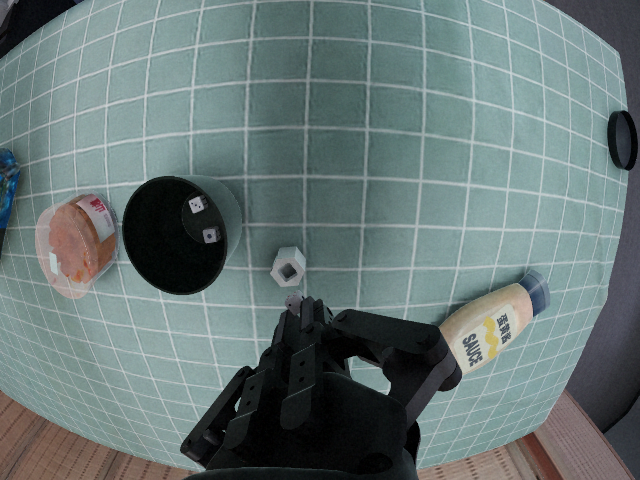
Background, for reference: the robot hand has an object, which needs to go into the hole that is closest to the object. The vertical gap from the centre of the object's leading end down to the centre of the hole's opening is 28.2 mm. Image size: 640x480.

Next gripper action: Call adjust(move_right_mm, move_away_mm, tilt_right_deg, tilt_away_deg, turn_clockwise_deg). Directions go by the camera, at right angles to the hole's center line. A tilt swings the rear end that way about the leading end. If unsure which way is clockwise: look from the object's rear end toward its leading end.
adjust(-9.4, -6.2, 4, 5, -1)
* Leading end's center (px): [297, 299]
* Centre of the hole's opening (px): [287, 272]
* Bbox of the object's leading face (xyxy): [285, 288, 309, 309]
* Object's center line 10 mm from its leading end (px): [295, 305]
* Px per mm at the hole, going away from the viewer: 1.2
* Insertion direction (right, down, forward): [-0.03, -0.27, 0.96]
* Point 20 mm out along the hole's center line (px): [285, 283]
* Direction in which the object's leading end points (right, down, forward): [0.03, -0.19, 0.98]
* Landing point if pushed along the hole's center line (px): [298, 281]
